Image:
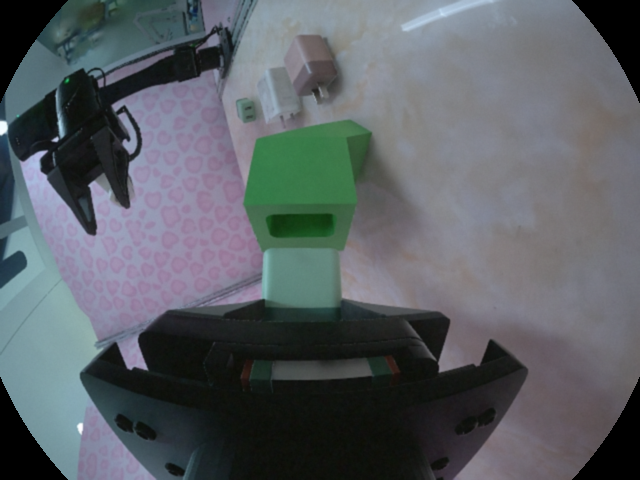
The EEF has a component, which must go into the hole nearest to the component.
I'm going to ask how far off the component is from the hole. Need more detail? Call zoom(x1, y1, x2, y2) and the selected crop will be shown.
zoom(200, 160, 390, 350)
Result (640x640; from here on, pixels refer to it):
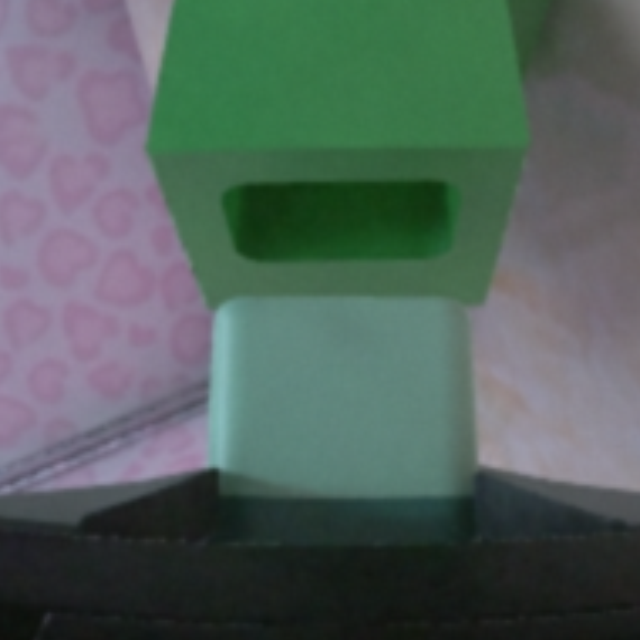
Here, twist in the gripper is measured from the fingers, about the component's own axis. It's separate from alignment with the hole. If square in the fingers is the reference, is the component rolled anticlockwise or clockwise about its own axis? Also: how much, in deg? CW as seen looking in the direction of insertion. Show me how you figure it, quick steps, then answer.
Across its leading end, its midline runs from (225, 318) to (460, 319)
Square in the fingers, that would run from (225, 318) to (460, 319)
So it's rolled about 0°
Final answer: 0 deg
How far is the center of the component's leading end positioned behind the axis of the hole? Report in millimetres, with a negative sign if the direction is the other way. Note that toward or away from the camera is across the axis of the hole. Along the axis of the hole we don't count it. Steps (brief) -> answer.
Leading end at (342, 319), hole at (341, 224)
Gap along the axis ≈ 19.9 mm
Pushed straight in, it lands at (342, 219)
Its miss has a component of 4.6 px toward the viewer
Scale that way ≈ 2.89 px/mm
Offset = 4.6 / 2.89 = 1.6 mm
Final answer: -1.6
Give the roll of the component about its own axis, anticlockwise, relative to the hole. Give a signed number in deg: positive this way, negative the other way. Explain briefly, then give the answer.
Across its leading end, its midline runs from (225, 318) to (460, 319)
Matched to the hole, that would run from (226, 319) to (460, 318)
So it's rolled about 2° clockwise
Final answer: -2
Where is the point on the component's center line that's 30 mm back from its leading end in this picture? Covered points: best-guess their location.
(343, 496)
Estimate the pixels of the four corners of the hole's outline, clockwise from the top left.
(215, 184), (464, 179), (450, 258), (238, 262)
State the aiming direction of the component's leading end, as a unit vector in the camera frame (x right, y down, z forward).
[-0.02, -0.92, 0.38]
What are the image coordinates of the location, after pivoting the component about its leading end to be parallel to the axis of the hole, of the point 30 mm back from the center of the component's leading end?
(345, 493)
